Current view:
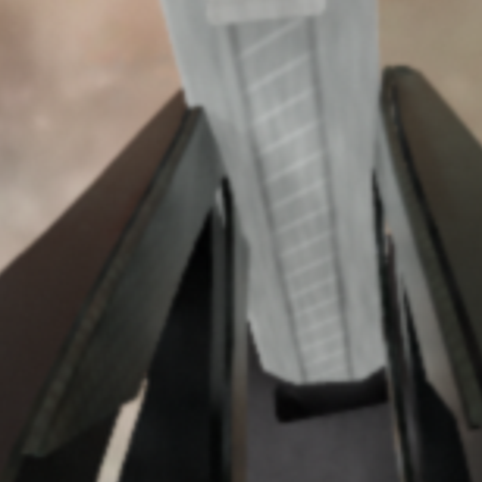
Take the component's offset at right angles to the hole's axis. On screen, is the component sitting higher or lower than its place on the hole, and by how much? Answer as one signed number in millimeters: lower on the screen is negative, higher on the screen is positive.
+3 mm
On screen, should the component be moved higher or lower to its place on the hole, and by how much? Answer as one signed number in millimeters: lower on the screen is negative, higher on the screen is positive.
-3 mm
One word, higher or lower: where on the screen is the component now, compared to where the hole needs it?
higher
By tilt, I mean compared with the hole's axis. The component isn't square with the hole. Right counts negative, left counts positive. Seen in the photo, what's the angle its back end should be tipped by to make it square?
13°
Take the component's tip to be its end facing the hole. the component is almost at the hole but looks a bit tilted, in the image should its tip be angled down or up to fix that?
its tip should be angled up.
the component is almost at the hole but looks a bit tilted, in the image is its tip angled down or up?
its tip is angled down.
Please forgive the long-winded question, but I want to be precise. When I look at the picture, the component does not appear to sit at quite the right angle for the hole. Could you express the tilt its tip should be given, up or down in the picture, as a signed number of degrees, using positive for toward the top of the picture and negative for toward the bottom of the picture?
+11°
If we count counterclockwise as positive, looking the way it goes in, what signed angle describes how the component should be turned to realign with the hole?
3°
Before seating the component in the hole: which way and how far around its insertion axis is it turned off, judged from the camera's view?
clockwise 3°
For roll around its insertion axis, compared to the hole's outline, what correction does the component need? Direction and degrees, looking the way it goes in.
Counterclockwise 3°
